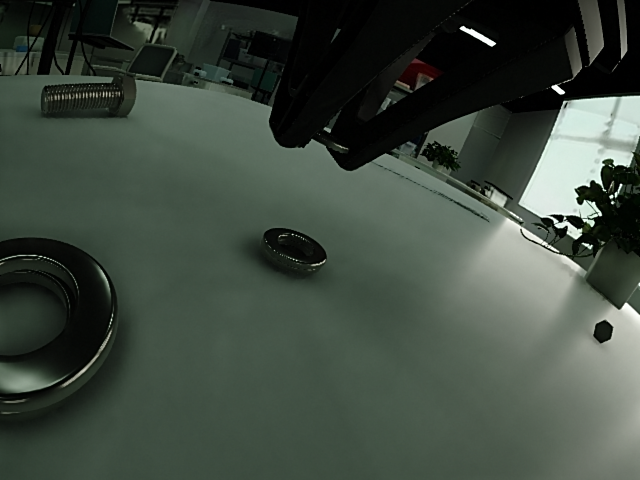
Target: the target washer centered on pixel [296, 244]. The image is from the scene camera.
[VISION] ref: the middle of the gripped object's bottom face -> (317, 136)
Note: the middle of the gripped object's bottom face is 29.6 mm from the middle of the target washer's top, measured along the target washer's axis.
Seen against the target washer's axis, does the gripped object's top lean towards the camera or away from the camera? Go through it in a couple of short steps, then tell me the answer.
If it were straight, the gripped object would be seen about 85° from end-on
It's seen about 83° from end-on
Its top leans 85 - 83 = 2° towards the camera, so its lower end points away from the camera
So: towards
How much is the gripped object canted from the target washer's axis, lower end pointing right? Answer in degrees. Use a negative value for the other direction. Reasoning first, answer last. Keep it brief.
Lower end at (317, 136)
10 mm back along its center line: (334, 107)
If it were straight, that would be at (330, 105)
The difference has a component of 4.2 px right
At about 3.54 px/mm, that's 4.2 / 3.54 = 1.2 mm
Its top leans asin(1.2 / 10) = 7° that way, so its lower end points left
So: -7
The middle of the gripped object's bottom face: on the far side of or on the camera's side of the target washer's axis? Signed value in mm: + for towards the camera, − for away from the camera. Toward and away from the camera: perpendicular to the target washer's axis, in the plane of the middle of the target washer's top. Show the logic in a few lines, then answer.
Lower end at (317, 136), target washer at (296, 244)
Gap along the axis ≈ 29.6 mm
Pushed straight on, it lands at (282, 225)
Its miss has a component of 12.8 px away from the camera
Scale that way ≈ 1.36 px/mm
Offset = 12.8 / 1.36 = 9.4 mm
So: -9.4
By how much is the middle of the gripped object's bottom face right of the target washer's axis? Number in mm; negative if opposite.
-5.8
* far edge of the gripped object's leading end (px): (319, 134)
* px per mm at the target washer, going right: 3.5
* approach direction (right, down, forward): [-0.37, 0.84, 0.39]
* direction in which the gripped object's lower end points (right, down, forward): [-0.48, 0.78, 0.41]
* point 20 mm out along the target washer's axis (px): (322, 180)
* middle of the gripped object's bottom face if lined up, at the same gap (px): (336, 147)
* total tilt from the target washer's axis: 7 deg
